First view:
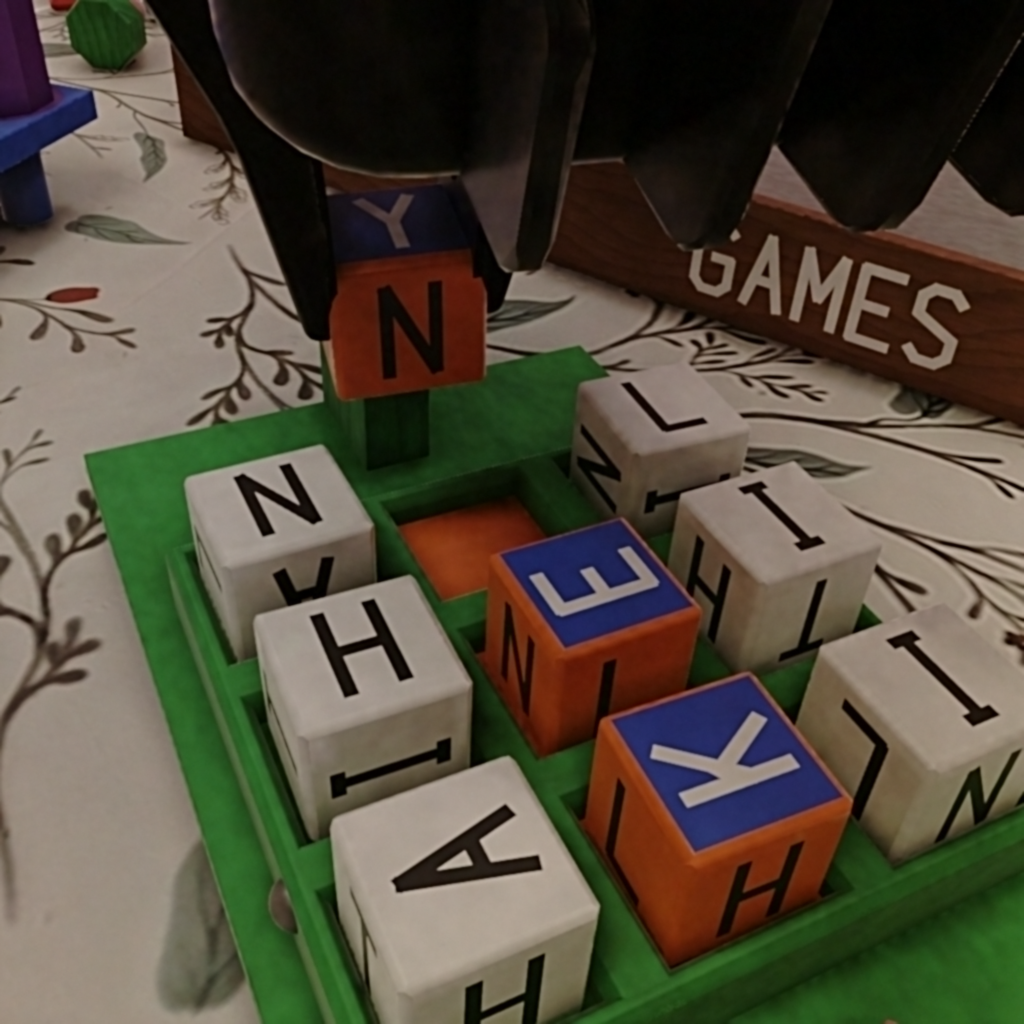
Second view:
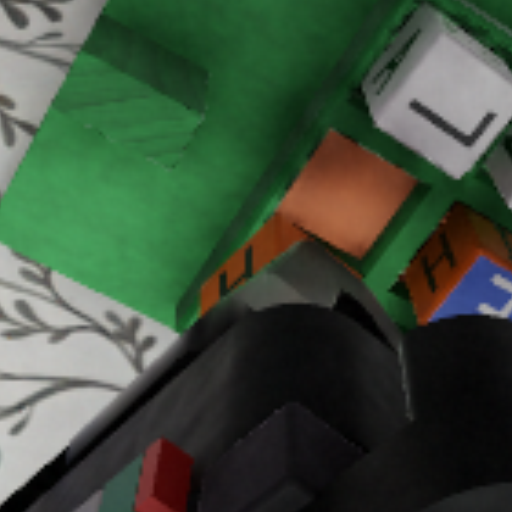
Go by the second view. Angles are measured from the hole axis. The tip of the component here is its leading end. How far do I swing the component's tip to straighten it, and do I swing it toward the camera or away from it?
3.1°, away from the camera
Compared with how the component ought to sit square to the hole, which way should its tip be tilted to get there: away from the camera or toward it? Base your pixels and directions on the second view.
Away from the camera
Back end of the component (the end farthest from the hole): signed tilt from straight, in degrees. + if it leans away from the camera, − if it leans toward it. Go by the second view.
3.1°
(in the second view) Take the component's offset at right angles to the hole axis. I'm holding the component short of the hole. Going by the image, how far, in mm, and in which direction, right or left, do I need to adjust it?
13.9 mm, right
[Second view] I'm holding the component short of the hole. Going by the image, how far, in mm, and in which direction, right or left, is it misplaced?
13.9 mm, left
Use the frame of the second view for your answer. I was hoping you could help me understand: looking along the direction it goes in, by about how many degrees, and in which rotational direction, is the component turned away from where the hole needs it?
10.1° clockwise
